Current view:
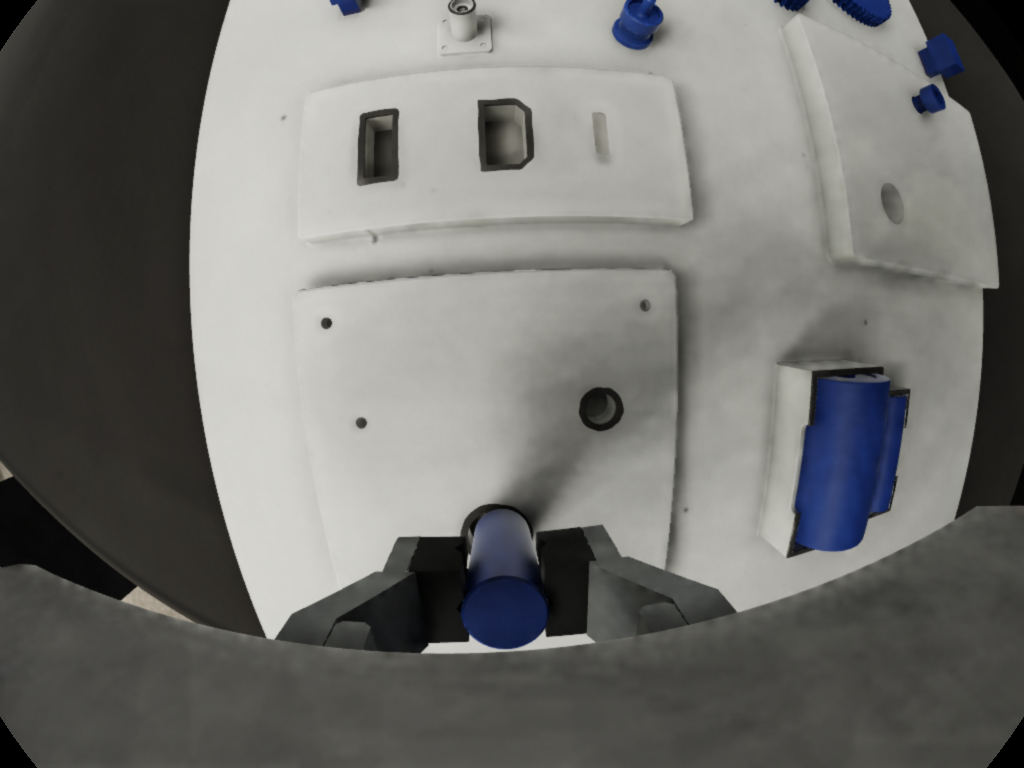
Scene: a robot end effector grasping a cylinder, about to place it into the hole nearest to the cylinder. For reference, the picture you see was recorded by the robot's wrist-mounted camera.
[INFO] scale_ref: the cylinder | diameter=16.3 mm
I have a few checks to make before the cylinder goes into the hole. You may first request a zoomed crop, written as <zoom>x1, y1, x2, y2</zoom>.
<zoom>340, 360, 650, 670</zoom>
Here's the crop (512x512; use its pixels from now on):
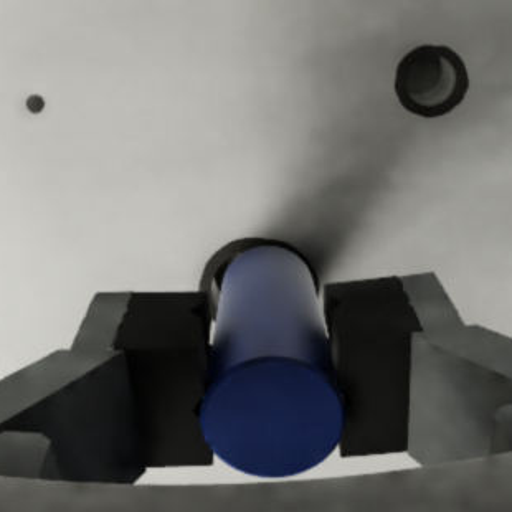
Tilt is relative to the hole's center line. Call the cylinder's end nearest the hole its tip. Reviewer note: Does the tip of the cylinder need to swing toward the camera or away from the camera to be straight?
The tip needs to swing 11.1° toward the camera.
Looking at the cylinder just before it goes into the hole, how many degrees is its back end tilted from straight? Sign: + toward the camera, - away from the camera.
+11.1°
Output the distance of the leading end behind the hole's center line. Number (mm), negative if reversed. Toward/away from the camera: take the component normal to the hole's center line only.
-2.3
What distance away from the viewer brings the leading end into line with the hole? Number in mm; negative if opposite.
2.3
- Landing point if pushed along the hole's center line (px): (267, 280)
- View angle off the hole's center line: 29.4°
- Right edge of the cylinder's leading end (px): (313, 287)
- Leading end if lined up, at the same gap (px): (259, 299)
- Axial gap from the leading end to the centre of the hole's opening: 3.0 mm
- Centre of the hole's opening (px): (259, 291)
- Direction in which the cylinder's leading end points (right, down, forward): [-0.04, 0.04, 1.00]
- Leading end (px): (267, 288)
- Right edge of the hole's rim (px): (308, 290)
